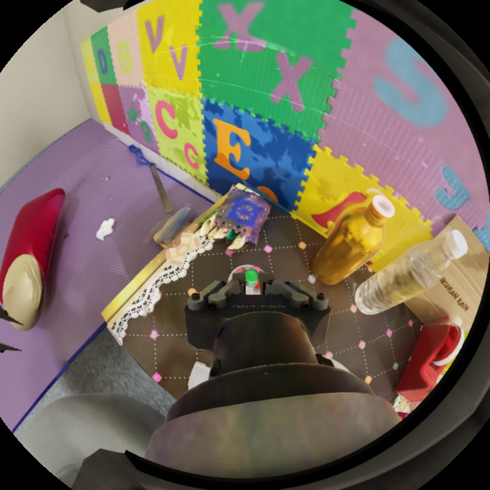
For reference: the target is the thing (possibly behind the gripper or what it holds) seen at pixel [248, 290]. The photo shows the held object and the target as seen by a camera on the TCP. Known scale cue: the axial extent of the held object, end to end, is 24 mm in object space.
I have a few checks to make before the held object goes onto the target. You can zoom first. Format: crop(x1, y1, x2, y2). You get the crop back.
crop(210, 250, 310, 350)
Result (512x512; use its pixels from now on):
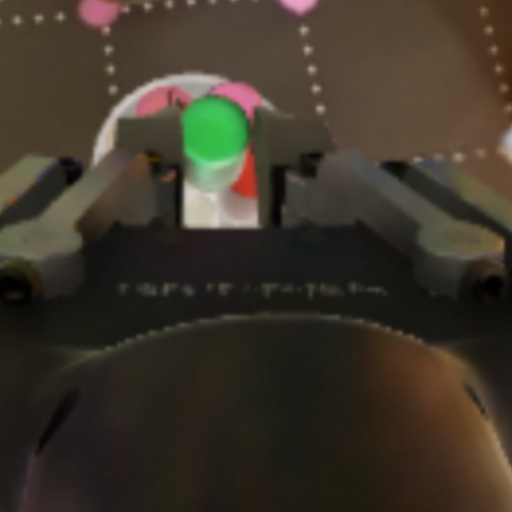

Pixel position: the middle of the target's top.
(199, 204)

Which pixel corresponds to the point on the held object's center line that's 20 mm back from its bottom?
(213, 133)

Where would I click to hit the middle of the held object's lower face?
(209, 158)

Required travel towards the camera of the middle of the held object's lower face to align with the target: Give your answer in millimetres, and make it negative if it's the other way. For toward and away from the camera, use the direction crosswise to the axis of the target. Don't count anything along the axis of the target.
2

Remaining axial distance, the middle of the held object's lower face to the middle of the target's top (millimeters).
Can't tell exactly at this size: roughly 10 to 39 mm. A closer look would settle it.

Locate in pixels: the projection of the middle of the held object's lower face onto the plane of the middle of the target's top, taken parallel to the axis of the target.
(200, 198)
